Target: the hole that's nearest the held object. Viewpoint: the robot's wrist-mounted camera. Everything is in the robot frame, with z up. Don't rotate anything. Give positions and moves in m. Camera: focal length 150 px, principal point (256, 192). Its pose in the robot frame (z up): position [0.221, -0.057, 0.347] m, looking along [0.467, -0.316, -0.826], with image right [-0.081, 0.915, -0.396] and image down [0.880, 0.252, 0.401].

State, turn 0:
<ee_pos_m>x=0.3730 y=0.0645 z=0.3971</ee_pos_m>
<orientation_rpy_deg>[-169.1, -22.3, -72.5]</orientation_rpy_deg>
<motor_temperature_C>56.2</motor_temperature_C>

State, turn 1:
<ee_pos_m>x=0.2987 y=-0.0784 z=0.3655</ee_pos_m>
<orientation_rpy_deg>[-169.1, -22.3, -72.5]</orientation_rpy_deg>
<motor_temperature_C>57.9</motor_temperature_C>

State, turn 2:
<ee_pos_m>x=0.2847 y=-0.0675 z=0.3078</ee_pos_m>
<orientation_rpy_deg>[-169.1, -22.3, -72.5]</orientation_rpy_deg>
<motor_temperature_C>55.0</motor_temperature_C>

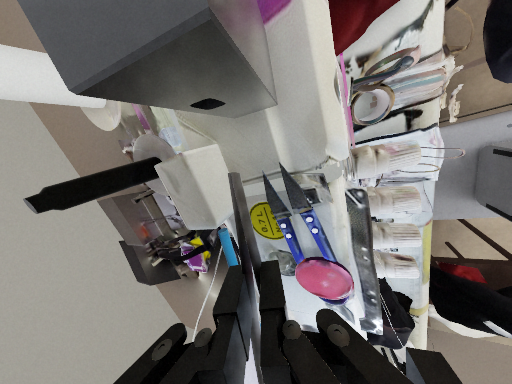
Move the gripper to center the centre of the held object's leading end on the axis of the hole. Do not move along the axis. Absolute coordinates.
x=0.2847 y=-0.0675 z=0.3103
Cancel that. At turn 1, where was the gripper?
x=0.2987 y=-0.0784 z=0.3655
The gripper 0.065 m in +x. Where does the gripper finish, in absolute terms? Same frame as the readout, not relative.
x=0.3497 y=-0.0675 z=0.3078
